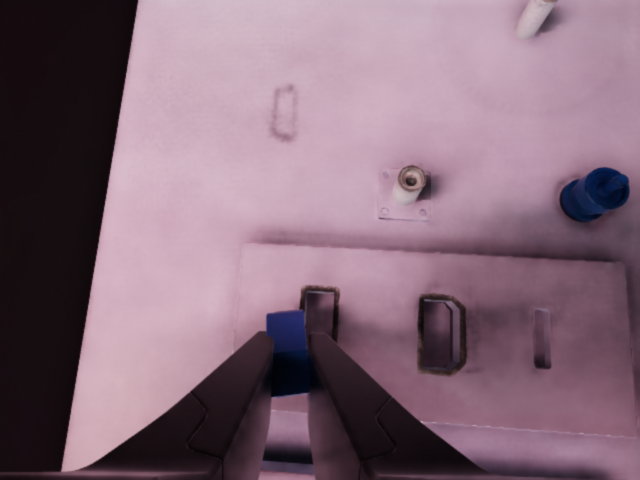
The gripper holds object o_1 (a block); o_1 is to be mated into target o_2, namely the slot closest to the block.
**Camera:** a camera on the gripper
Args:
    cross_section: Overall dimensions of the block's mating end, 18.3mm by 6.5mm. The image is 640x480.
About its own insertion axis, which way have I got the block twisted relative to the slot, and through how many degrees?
Counterclockwise, through 9.4 degrees.

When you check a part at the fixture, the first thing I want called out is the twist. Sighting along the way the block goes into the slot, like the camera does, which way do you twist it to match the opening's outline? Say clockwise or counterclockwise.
clockwise

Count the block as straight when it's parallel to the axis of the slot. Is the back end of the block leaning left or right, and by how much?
Right, 5.9°

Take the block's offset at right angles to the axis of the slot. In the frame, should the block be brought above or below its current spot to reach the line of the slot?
Above

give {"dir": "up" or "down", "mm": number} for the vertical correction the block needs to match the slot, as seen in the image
{"dir": "up", "mm": 4.8}

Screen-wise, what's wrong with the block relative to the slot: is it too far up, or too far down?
It's too far down on the screen.

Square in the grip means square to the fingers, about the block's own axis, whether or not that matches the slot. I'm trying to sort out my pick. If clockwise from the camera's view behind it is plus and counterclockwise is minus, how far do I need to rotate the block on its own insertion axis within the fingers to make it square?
8.2°

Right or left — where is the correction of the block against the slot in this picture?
Right

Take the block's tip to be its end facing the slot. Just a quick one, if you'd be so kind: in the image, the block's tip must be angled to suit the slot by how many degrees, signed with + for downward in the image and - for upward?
+12.6°

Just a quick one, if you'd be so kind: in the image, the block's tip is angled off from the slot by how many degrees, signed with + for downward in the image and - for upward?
-12.6°

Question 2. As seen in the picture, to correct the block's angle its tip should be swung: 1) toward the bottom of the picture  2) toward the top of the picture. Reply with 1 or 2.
1
